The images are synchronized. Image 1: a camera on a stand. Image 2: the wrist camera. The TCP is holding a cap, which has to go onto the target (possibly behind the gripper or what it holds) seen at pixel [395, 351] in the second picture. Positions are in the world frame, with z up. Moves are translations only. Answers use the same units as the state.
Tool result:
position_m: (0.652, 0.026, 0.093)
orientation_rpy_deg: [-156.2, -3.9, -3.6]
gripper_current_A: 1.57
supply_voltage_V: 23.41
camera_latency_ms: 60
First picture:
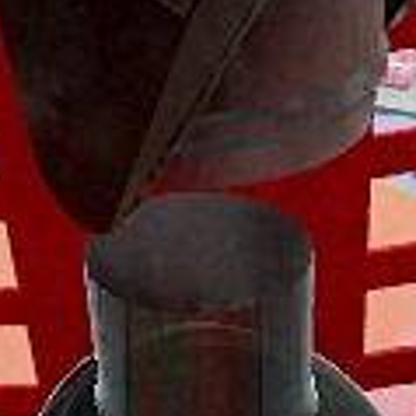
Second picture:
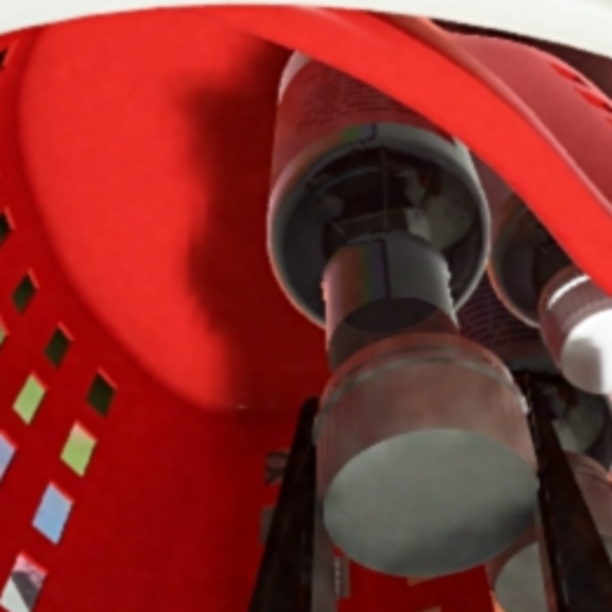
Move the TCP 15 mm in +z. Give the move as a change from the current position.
(0.000, 0.000, 0.015)
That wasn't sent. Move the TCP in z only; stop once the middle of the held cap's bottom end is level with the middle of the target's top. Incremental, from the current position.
(0.000, 0.000, -0.012)
